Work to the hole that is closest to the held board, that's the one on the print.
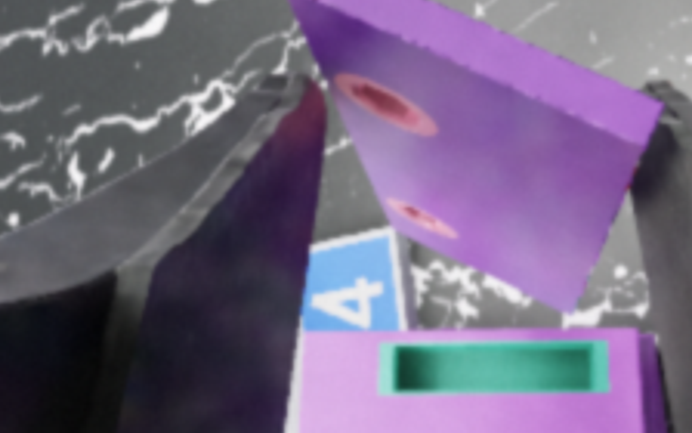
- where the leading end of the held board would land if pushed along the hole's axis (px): [487, 288]
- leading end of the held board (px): [485, 260]
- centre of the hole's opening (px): [493, 367]

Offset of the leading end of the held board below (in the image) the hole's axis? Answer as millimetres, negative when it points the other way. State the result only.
-21.1

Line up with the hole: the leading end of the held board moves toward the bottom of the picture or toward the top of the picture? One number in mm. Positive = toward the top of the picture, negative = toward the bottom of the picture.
-21.1

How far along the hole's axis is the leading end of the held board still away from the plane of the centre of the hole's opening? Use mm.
Hard to tell when looking along the axis: roughly 23 to 52 mm. A side view would help.
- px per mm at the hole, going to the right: 3.7
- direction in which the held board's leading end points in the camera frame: [0.01, 0.36, 0.93]
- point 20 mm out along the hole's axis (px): [493, 359]

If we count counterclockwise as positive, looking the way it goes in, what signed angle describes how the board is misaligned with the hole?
-27°

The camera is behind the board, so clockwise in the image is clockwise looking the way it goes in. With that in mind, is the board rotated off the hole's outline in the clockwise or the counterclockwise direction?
It's rotated off in the clockwise direction.
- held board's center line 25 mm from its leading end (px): [483, 237]
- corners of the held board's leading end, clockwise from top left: [403, 207], [582, 293], [572, 316], [391, 228]
